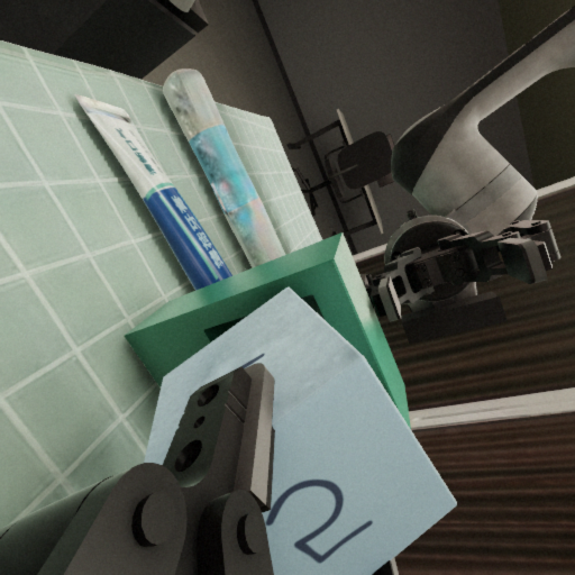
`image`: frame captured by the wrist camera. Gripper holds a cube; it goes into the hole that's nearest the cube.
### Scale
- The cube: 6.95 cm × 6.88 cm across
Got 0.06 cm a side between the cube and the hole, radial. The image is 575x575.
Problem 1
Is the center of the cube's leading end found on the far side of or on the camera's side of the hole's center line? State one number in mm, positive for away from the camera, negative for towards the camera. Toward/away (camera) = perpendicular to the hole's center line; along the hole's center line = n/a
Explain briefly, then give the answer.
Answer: Leading end at [268, 381], hole at [281, 365]
Gap along the axis ≈ 23.1 mm
Pushed straight in, it lands at [281, 353]
Its miss has a component of 10.7 px towards the camera
Scale that way ≈ 1.39 px/mm
Offset = 10.7 / 1.39 = 7.7 mm
=> -7.7
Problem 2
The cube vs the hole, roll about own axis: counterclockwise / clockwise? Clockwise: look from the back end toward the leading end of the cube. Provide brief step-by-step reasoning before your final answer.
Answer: Across its leading end, its midline runs from [211, 425] to [325, 339]
Matched to the hole, that would run from [205, 419] to [328, 346]
So it's rolled about 7° counterclockwise
=> counterclockwise
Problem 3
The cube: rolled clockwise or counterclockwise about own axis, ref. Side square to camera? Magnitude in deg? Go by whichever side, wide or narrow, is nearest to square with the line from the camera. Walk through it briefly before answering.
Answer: Across its leading end, its midline runs from [211, 425] to [325, 339]
Square to the camera, that would run from [200, 411] to [332, 354]
So it's rolled about 16° counterclockwise
=> 16 degrees counterclockwise
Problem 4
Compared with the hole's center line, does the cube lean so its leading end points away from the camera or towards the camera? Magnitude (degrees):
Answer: 20 degrees away
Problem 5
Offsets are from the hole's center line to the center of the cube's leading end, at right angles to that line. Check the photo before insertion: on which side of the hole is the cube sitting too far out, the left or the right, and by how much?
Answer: The left, 3.0 mm
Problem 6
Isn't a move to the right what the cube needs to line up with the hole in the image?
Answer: Yes
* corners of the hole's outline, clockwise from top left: [203, 330], [312, 294], [363, 402], [258, 420]
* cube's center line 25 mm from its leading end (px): [281, 414]
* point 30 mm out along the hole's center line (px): [265, 405]
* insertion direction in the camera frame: [0.24, -0.41, 0.88]
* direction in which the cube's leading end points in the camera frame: [-0.26, -0.25, 0.93]
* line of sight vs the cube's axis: 34 degrees
